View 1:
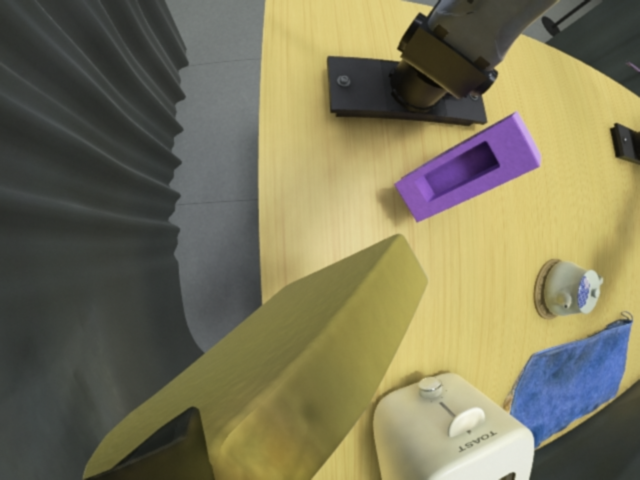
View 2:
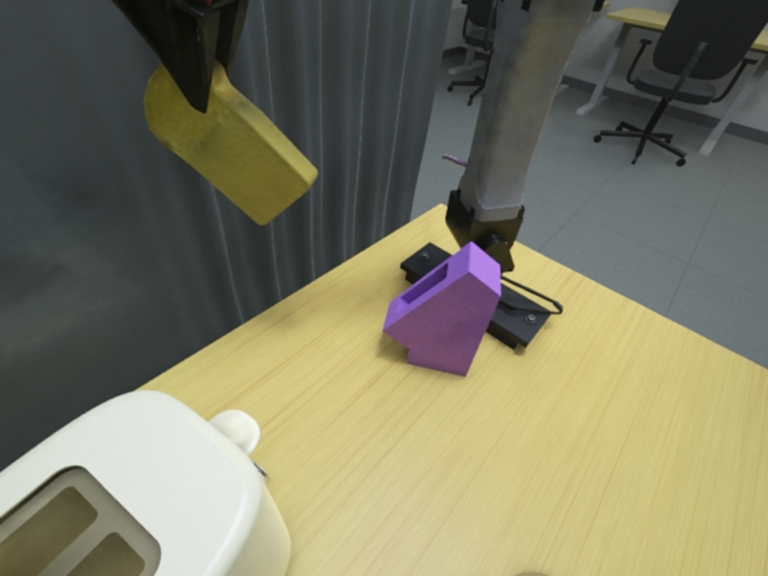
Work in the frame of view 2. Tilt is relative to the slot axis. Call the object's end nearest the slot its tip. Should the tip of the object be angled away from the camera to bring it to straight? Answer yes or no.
no

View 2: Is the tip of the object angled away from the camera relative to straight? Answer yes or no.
yes

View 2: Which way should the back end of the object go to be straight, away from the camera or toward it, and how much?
Away from the camera, 8 degrees.

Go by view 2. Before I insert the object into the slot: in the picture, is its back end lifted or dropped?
Lifted

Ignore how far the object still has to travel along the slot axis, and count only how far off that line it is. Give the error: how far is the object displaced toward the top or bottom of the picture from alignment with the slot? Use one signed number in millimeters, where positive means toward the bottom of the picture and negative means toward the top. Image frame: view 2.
+6.7 mm

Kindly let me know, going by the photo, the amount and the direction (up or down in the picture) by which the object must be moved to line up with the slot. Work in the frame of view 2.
Up, 6.7 mm
